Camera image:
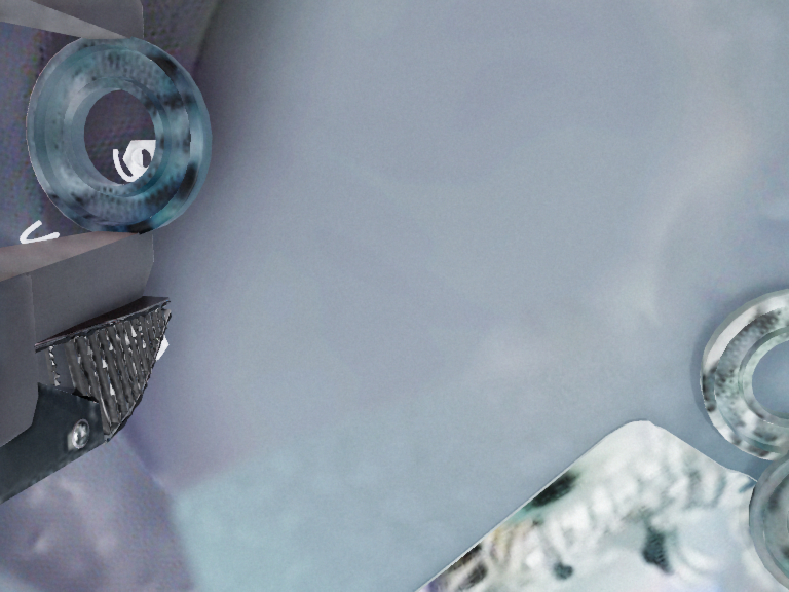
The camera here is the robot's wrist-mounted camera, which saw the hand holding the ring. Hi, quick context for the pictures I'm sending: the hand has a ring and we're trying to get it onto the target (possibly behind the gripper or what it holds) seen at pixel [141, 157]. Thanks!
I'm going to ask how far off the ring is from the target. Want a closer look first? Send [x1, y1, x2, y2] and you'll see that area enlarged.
[0, 0, 270, 270]
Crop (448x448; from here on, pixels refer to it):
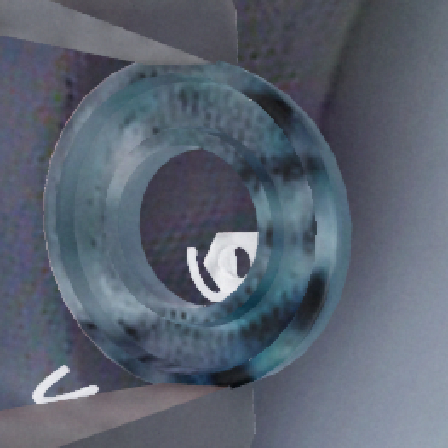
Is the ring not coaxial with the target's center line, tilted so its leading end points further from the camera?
No
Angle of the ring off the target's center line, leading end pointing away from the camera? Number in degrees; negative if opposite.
-9.2
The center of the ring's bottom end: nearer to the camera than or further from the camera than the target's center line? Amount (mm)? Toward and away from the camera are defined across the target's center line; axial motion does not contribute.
Further, 1.9 mm
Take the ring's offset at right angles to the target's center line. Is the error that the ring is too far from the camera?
Yes
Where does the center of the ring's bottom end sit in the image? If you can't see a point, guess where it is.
[207, 228]
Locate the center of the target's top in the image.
[234, 261]
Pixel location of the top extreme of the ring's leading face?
[199, 61]
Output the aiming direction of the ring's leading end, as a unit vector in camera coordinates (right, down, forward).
[0.24, -0.17, 0.96]
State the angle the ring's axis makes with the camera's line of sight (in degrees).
33.3 deg
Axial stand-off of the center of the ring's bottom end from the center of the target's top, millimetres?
4.7 mm
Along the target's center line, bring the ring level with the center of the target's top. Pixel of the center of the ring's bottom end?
[220, 229]
